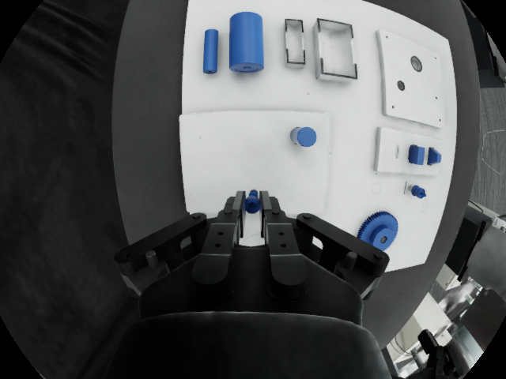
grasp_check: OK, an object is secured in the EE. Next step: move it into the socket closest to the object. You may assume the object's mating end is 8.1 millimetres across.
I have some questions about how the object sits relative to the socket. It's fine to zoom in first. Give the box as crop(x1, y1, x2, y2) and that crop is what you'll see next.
crop(200, 140, 300, 240)
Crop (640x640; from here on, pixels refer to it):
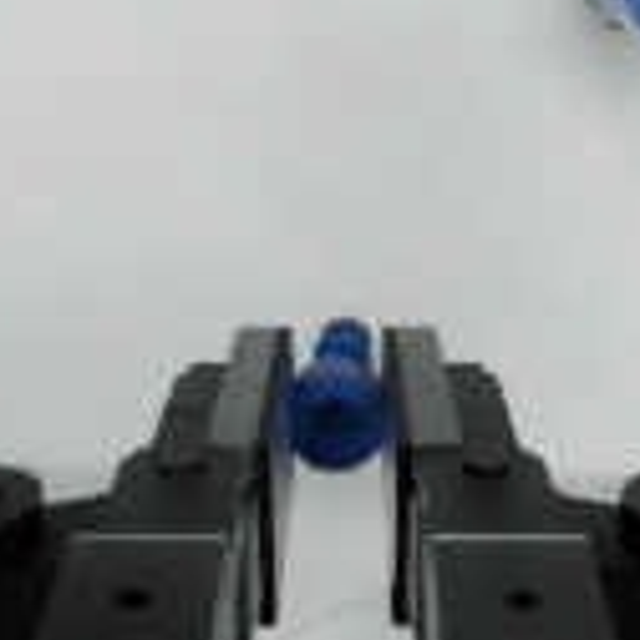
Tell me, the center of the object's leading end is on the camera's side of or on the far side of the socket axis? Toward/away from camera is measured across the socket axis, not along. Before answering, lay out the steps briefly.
Leading end at [344, 353], socket at [344, 346]
Gap along the axis ≈ 20.2 mm
Pushed straight in, it lands at [350, 312]
Its miss has a component of 34.2 px towards the camera
Scale that way ≈ 6.0 px/mm
Offset = 34.2 / 6.0 = 5.7 mm
Answer: Camera's side
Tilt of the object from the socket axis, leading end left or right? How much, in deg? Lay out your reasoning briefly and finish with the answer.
Leading end at [344, 353]
20 mm back along its center line: [338, 401]
If it were straight, that would be at [336, 403]
The difference has a component of 1.5 px right
At about 7.91 px/mm, that's 1.5 / 7.91 = 0.2 mm
Its back end leans asin(0.2 / 20) = 1° that way, so its leading end points left
Answer: Left, 1°
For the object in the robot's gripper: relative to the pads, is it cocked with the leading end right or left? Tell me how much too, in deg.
Right, 2°
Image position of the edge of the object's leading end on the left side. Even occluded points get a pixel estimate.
[315, 348]
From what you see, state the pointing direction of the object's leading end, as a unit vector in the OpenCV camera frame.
[0.04, -0.28, 0.96]
